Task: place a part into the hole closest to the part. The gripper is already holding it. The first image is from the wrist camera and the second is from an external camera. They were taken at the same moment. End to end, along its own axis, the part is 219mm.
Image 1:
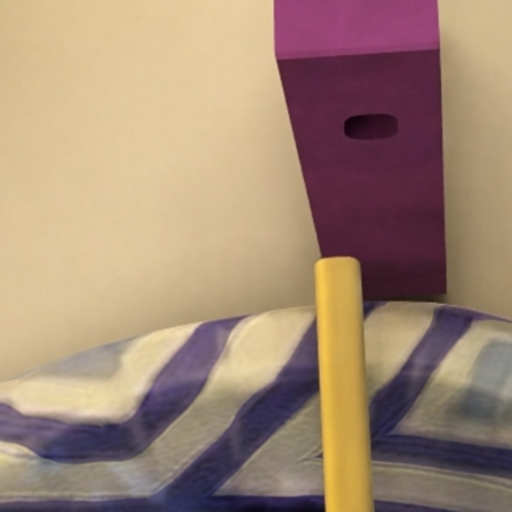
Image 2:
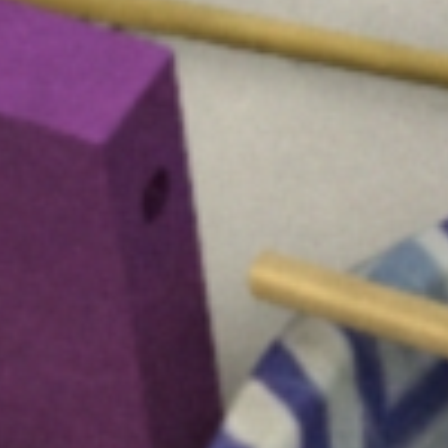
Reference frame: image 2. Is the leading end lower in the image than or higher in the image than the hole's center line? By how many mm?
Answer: Lower, 4.8 mm
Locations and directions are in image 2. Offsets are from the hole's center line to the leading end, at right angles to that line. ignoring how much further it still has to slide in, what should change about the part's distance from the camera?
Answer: make it farther
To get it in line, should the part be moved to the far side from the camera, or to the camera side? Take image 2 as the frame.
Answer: To the far side from the camera, 1.1 mm.
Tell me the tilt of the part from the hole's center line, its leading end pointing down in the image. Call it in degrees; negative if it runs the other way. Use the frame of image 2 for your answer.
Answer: 1
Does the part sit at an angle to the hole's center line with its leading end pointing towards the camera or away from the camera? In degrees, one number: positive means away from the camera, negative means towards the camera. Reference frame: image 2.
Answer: -1
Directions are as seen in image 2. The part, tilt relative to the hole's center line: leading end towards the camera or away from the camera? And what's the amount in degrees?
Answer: Towards, 1°
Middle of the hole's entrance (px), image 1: (371, 127)
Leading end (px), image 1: (337, 264)
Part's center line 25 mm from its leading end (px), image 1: (348, 484)
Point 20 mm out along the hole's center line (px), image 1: (377, 293)
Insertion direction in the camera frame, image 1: [-0.02, -0.95, 0.32]
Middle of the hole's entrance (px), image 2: (155, 195)
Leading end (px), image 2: (257, 272)
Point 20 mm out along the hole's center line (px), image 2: (307, 245)
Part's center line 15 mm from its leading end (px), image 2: (375, 309)
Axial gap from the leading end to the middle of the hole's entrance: 15.5 mm
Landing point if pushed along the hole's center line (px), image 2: (139, 233)
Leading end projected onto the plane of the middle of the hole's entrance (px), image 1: (333, 138)
